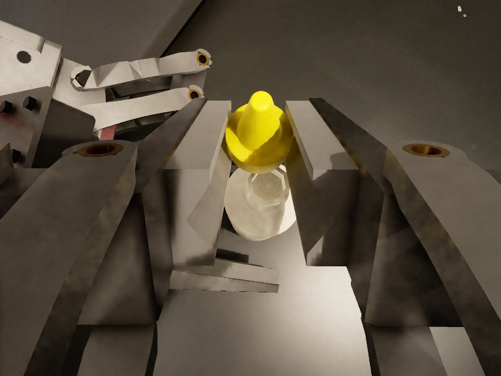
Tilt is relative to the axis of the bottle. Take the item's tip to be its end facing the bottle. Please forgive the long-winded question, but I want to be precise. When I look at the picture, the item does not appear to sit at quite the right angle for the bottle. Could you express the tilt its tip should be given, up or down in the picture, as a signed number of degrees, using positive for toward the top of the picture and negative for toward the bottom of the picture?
+2°

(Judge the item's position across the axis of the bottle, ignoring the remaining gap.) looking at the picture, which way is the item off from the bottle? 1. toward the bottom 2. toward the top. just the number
2

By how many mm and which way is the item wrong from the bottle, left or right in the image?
4.2 mm left
